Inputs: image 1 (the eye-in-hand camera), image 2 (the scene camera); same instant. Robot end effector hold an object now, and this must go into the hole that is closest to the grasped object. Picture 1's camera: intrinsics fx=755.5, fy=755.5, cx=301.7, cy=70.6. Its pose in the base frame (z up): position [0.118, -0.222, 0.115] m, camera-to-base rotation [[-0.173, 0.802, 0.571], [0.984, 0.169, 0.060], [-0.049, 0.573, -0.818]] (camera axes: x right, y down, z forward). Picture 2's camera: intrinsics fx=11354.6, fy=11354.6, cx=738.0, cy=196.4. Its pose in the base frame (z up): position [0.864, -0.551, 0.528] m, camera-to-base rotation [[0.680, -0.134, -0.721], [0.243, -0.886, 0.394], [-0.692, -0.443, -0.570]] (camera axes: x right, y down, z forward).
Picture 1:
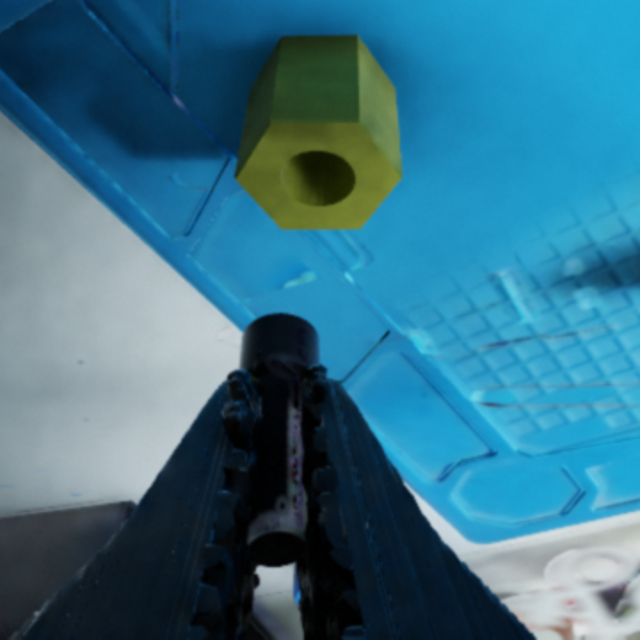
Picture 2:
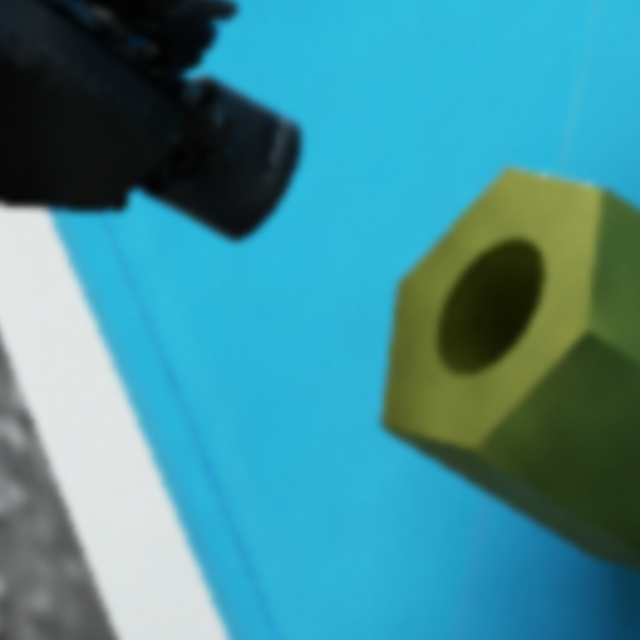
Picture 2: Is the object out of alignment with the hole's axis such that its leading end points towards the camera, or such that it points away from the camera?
Towards
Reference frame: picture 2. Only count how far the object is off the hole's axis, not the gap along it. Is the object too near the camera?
Yes
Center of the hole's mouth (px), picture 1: [317, 179]
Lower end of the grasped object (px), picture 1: [280, 342]
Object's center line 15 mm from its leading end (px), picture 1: [279, 439]
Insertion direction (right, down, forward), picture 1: [0.05, -0.57, 0.82]
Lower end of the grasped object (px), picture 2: [263, 180]
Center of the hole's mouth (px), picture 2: [490, 306]
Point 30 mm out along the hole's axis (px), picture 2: [218, 138]
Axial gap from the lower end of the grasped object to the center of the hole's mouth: 27.9 mm
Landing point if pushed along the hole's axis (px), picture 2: [516, 337]
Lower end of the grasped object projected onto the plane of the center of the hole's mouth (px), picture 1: [292, 195]
